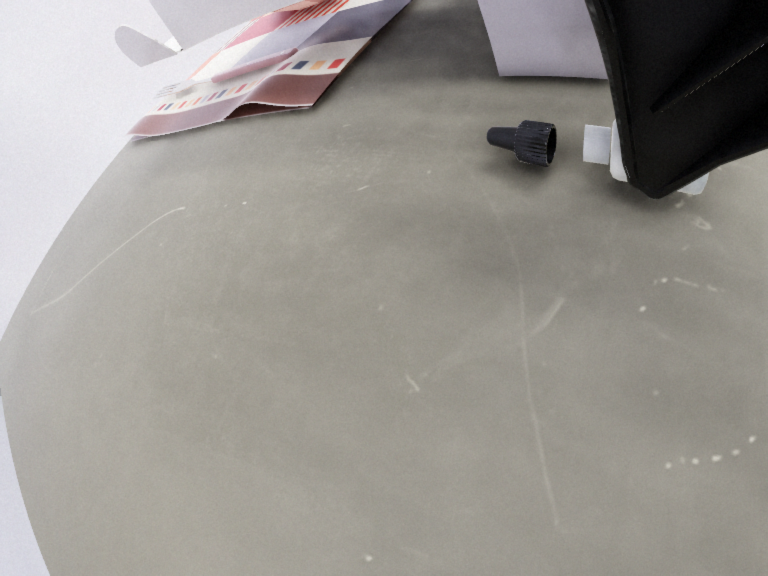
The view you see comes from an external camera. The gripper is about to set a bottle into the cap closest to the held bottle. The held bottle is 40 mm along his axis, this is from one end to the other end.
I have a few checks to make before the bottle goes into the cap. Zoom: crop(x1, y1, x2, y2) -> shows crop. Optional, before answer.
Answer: crop(510, 80, 630, 200)
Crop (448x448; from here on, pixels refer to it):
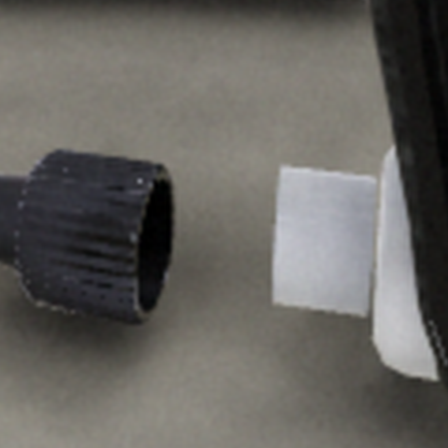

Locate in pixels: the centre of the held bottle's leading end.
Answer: (278, 235)

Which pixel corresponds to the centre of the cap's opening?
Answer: (155, 245)

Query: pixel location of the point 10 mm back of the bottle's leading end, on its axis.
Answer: (392, 250)

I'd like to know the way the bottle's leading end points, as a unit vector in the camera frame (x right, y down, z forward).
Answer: [-0.85, -0.19, 0.49]

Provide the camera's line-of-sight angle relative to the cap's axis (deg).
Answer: 76

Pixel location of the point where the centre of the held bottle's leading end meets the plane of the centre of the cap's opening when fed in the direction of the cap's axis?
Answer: (141, 208)

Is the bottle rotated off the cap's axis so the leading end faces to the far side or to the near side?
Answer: near side

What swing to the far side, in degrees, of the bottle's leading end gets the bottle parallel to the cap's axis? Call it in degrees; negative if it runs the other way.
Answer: 6

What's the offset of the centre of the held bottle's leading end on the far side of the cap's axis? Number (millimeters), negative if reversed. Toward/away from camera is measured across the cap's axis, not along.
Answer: -7.0

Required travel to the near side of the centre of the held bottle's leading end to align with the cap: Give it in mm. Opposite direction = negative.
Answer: -7.0
